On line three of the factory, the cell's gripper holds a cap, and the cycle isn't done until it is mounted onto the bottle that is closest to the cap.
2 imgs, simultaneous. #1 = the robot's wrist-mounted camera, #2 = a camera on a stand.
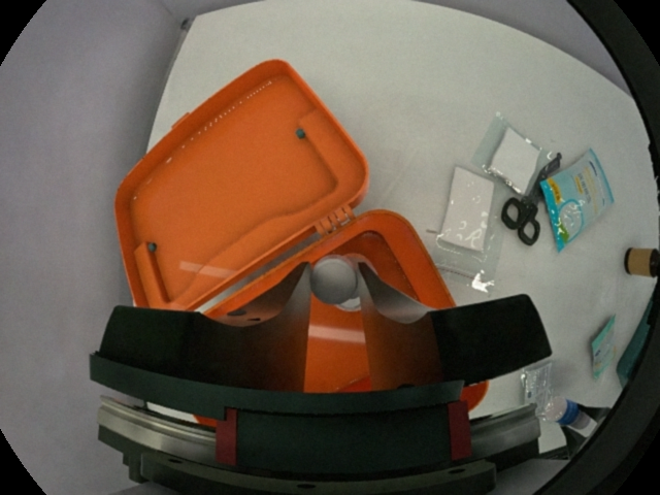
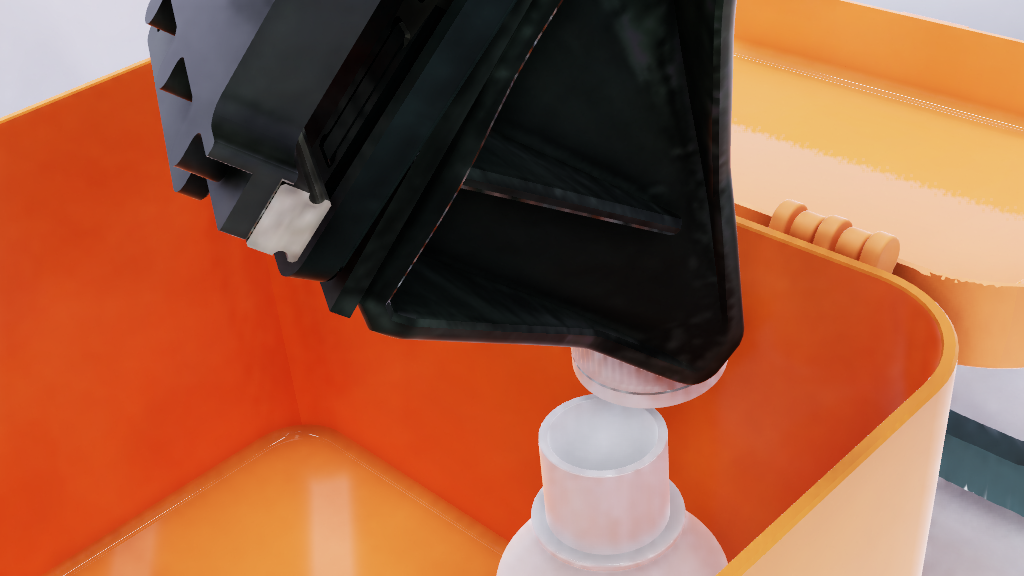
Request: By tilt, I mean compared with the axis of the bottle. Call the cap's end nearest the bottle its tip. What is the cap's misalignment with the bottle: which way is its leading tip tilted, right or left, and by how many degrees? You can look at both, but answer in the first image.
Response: Left, 4 degrees

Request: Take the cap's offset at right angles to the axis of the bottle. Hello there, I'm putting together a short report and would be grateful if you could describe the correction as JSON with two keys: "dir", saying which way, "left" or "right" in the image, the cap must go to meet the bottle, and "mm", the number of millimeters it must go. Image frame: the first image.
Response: {"dir": "right", "mm": 9.9}

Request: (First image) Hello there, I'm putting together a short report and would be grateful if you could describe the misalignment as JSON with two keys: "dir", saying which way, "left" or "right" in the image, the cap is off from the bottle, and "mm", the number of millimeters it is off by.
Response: {"dir": "left", "mm": 9.9}

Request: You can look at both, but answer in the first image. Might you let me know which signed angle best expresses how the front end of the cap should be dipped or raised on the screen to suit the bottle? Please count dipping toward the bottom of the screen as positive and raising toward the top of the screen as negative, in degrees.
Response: +2°

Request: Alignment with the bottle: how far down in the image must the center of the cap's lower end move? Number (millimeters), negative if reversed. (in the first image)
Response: 12.3

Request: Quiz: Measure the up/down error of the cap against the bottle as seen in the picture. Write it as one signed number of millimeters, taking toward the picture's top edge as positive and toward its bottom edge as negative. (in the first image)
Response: +12.3 mm
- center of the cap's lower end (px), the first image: (334, 276)
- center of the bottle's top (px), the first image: (349, 293)
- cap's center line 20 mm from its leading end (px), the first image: (333, 282)
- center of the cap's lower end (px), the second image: (649, 355)
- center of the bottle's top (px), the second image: (602, 432)
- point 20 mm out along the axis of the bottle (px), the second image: (596, 341)
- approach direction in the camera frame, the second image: [0.09, 0.83, 0.55]
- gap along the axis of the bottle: 6.8 mm
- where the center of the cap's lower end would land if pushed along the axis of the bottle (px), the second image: (650, 385)
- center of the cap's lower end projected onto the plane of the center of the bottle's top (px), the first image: (335, 275)

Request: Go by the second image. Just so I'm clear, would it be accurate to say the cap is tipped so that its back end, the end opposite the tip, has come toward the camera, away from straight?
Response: Yes

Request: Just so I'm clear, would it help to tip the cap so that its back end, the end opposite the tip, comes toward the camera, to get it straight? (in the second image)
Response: No

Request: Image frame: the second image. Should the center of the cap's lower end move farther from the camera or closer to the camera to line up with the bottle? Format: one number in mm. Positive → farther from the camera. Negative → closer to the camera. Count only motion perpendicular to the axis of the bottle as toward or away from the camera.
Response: -12.9

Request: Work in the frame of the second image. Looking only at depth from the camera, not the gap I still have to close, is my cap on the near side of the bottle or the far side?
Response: It's on the far side.
